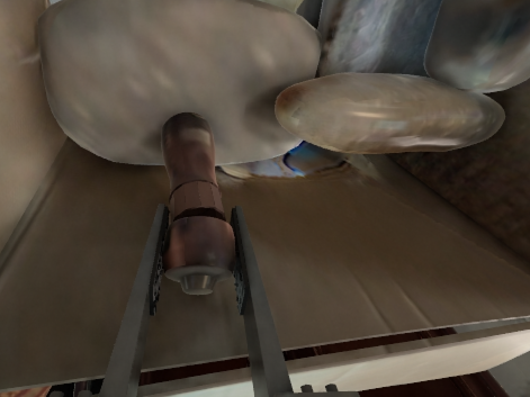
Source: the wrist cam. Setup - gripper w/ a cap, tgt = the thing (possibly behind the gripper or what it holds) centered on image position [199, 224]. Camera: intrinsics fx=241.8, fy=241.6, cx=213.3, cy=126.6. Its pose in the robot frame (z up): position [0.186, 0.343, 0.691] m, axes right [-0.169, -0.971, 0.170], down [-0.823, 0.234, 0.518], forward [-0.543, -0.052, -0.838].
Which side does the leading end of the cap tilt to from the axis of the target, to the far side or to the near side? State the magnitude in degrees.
12 degrees to the near side
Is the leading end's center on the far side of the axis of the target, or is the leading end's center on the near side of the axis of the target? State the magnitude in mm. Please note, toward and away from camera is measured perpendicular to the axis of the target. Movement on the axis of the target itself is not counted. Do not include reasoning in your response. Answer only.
2.3 mm to the near side
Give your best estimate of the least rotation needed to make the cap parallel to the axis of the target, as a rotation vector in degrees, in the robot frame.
[11, 11, 0]
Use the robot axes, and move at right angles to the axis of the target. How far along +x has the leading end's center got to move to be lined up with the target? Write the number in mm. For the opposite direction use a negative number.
-2.3
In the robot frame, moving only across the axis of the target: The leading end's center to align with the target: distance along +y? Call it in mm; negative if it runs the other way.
0.2
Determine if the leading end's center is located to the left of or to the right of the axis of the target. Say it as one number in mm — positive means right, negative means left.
-0.1
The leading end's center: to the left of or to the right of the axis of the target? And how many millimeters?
0.1 mm left
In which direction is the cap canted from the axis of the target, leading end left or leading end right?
Right
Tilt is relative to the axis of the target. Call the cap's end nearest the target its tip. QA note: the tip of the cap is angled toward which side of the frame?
Right
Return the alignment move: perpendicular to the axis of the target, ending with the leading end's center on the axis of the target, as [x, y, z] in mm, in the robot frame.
[-2.3, 0.2, 0.0]
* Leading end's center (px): (200, 230)
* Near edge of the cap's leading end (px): (196, 215)
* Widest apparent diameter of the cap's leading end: 65 px
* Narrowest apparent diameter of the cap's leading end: 27 px
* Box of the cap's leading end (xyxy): [167, 215, 232, 243]
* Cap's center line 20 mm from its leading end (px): (198, 268)
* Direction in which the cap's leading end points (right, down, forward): [-0.01, -0.70, 0.71]
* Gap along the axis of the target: 5.9 mm
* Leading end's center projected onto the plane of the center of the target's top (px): (198, 222)
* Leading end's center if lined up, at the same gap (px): (200, 233)
